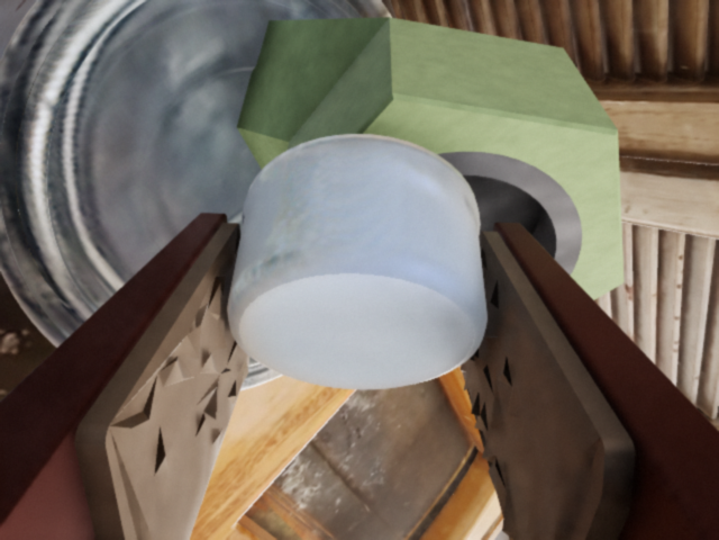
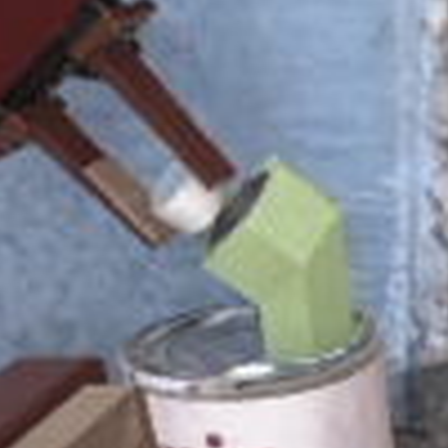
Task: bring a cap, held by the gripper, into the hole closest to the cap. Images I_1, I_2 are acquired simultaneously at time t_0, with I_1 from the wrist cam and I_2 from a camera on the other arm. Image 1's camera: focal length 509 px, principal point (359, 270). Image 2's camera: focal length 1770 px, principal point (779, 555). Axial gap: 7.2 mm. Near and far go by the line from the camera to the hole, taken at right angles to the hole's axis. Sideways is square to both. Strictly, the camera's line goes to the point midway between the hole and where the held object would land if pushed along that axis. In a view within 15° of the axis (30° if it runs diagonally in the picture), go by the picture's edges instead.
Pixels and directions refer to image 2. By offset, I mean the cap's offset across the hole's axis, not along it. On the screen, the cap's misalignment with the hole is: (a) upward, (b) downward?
(b) downward

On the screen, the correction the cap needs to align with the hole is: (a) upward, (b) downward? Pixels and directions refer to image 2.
(a) upward

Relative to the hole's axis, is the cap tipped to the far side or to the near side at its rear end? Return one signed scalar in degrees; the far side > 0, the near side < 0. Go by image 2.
-8

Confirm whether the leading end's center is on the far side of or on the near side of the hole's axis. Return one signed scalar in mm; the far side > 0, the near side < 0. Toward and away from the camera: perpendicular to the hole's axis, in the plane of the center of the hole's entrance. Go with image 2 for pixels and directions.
17.8

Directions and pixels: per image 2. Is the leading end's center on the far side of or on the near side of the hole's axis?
far side

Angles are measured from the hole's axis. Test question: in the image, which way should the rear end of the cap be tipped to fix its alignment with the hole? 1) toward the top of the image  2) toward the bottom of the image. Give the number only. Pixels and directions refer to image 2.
1
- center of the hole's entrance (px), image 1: (451, 260)
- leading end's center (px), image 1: (360, 227)
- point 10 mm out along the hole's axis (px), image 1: (457, 307)
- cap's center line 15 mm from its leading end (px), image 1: (356, 323)
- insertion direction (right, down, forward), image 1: [0.03, -0.70, 0.72]
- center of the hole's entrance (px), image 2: (238, 208)
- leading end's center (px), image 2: (206, 205)
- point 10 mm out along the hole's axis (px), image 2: (218, 193)
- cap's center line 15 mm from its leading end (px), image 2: (175, 185)
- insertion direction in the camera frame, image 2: [0.67, 0.53, 0.53]
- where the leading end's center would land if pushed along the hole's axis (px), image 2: (220, 216)
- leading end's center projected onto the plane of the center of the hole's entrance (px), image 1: (362, 195)

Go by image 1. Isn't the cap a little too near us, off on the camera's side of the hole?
Yes

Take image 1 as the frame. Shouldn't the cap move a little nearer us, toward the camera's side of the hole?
No
